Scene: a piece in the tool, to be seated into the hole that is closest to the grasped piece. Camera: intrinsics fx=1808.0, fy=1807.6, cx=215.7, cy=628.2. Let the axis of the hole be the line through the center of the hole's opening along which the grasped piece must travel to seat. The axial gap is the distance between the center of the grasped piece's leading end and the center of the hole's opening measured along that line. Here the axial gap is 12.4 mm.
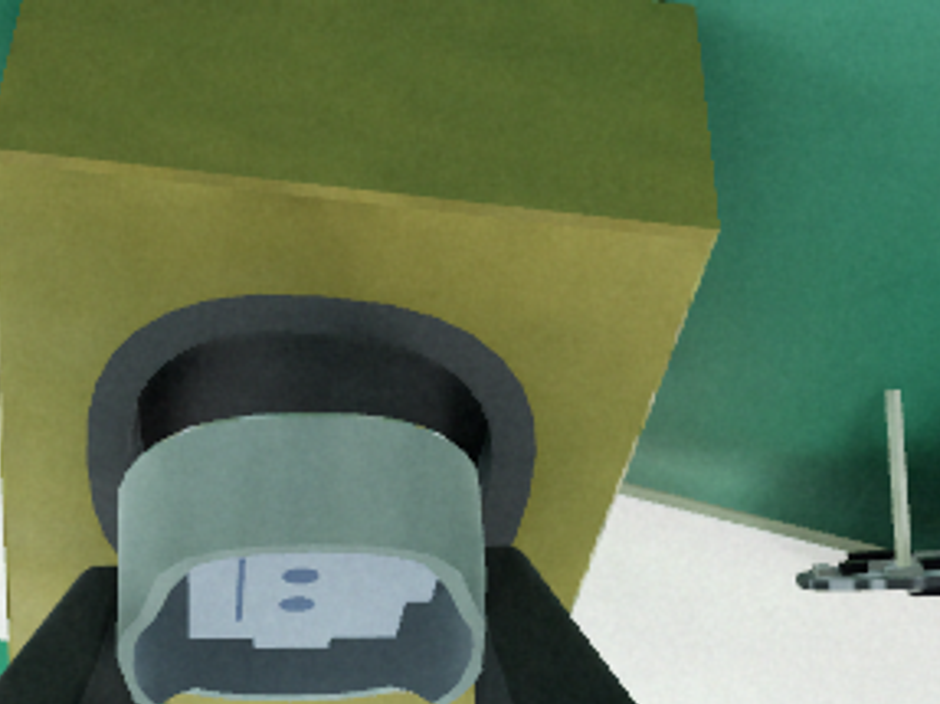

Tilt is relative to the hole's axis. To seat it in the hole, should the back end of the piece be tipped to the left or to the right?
left
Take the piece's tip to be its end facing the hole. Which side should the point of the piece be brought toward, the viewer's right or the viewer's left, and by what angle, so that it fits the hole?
The viewer's right, 5.9°
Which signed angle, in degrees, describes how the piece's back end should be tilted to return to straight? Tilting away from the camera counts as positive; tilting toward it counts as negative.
-14.2°
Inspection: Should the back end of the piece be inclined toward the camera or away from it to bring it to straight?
The back end should be inclined 14.2° toward the camera.
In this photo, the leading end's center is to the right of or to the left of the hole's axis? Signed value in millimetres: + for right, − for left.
-0.6
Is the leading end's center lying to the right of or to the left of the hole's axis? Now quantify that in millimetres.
Left, 0.6 mm
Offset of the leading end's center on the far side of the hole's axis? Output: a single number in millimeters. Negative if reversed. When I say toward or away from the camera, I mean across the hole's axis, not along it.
-11.3
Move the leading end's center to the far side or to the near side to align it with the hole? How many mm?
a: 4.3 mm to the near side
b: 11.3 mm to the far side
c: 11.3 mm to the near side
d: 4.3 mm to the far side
b
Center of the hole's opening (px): (306, 479)
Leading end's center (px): (296, 507)
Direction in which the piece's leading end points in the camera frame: [-0.01, -0.93, 0.37]
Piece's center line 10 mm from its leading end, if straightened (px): (286, 620)
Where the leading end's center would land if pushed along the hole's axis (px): (306, 380)
